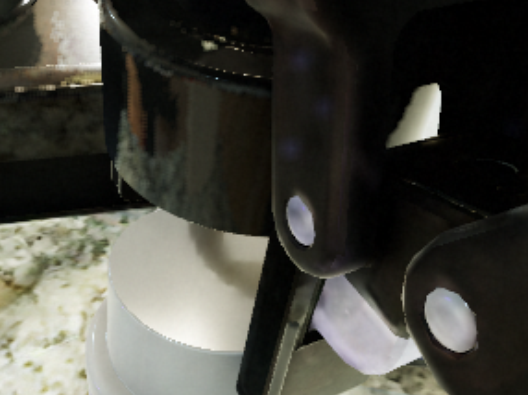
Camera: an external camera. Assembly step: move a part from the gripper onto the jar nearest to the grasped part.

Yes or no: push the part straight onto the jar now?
No. Tilt the part's upper end 6 degrees farther from the camera, pivoting on its lower end. Move the part 2.4 mm left. Then push it straight on.
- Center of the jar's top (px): (220, 266)
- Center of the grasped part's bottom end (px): (256, 130)
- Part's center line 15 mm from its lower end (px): (269, 37)
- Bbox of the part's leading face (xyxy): [105, 52, 412, 237]
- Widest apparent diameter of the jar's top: 227 px
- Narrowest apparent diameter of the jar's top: 151 px
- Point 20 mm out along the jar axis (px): (234, 170)
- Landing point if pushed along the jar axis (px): (234, 266)
